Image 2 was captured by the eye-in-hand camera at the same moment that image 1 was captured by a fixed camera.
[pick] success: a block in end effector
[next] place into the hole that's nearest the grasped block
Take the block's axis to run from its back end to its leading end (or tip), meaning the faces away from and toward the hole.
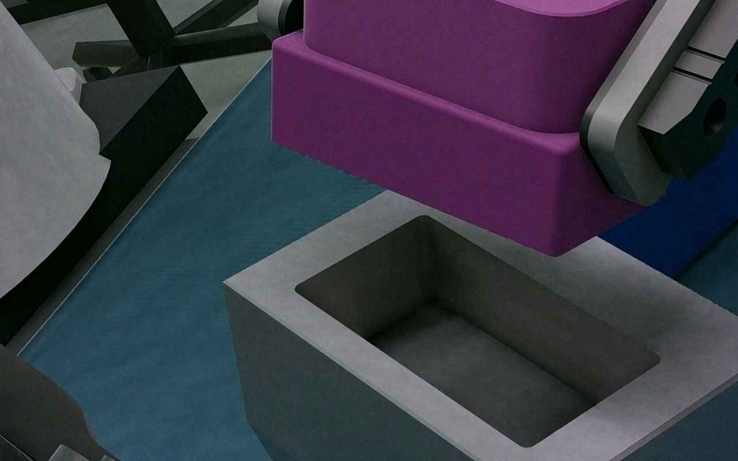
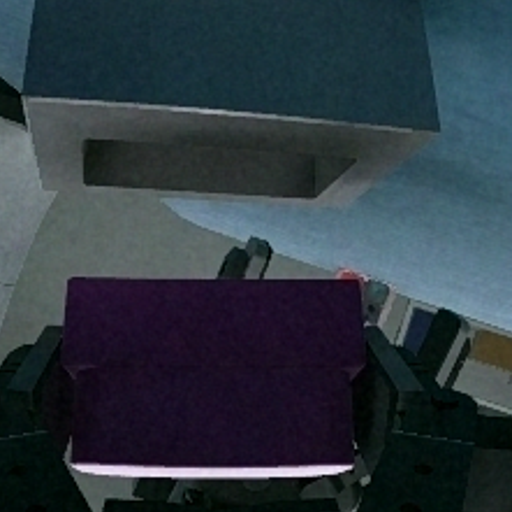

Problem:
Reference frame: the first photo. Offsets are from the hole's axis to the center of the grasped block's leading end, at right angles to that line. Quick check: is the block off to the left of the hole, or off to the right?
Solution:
It's off to the right.
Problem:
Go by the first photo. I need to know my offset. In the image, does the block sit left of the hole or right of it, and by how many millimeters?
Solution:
Right of it, 1.2 mm
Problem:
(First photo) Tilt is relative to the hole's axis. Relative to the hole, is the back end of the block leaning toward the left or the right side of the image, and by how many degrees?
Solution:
Toward the right side, 8 degrees
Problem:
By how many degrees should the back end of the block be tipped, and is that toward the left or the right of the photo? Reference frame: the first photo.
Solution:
8°, toward the left.
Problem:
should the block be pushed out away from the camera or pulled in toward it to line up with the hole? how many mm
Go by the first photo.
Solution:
pulled in toward the camera, 1.2 mm
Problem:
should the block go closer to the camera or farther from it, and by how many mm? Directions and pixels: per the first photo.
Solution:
closer to the camera, 1.2 mm
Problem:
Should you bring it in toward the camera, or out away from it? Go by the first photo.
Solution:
In toward the camera
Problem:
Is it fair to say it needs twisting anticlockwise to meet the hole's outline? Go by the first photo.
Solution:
No
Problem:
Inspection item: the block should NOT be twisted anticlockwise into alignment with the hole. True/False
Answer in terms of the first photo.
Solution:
True
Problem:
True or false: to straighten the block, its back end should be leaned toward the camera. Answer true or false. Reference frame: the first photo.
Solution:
true
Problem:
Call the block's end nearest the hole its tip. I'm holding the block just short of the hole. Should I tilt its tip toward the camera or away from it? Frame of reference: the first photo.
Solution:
Away from the camera.
